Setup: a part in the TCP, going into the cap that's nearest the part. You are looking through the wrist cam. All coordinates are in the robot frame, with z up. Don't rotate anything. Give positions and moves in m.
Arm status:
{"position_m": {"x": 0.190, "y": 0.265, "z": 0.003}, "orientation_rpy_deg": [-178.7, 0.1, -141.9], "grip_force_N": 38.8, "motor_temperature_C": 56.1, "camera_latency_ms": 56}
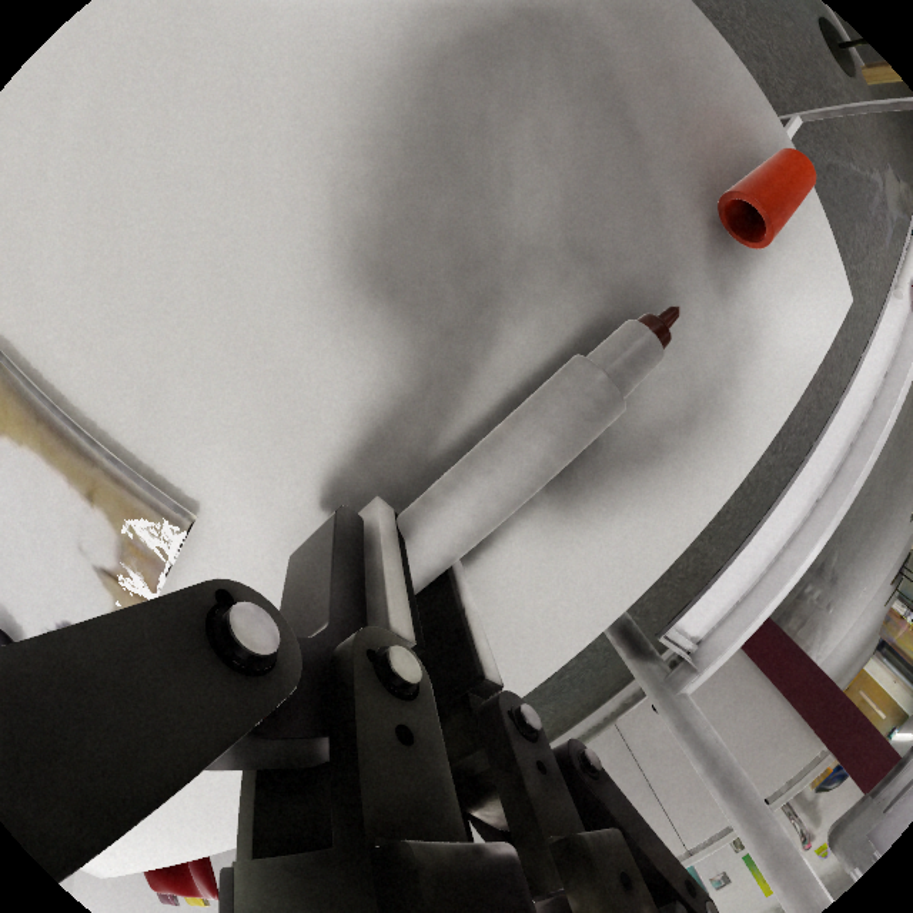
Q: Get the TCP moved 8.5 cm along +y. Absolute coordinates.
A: {"x": 0.190, "y": 0.350, "z": 0.003}
